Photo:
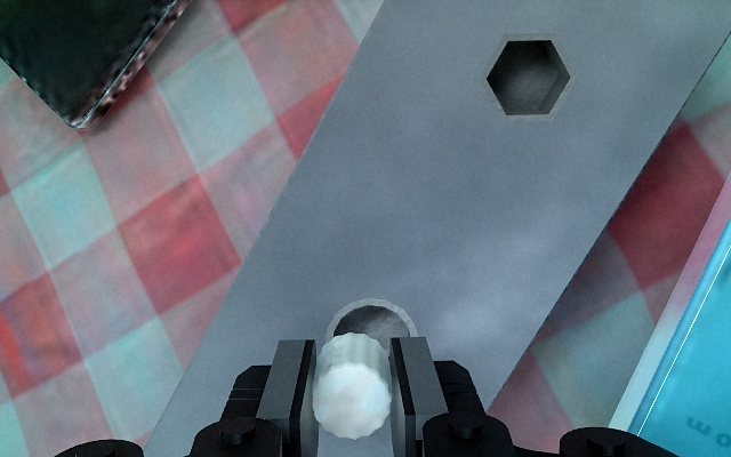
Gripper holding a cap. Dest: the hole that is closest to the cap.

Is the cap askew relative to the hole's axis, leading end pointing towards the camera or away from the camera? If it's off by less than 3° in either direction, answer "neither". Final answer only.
Away
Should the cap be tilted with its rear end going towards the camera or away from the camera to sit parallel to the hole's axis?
Away
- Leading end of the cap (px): x=353, y=367
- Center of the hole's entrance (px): x=371, y=342
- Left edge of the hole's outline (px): x=332, y=341
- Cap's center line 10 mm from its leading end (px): x=352, y=385
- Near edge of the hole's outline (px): x=373, y=304
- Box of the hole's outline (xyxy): [332, 305, 410, 378]
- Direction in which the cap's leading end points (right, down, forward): [0.00, -0.16, 0.99]
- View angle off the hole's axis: 22°
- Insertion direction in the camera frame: [0.01, -0.24, 0.97]
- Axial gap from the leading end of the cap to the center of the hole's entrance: 1.43 cm
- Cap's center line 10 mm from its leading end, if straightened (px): x=351, y=389
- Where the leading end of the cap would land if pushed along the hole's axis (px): x=355, y=341
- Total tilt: 4°
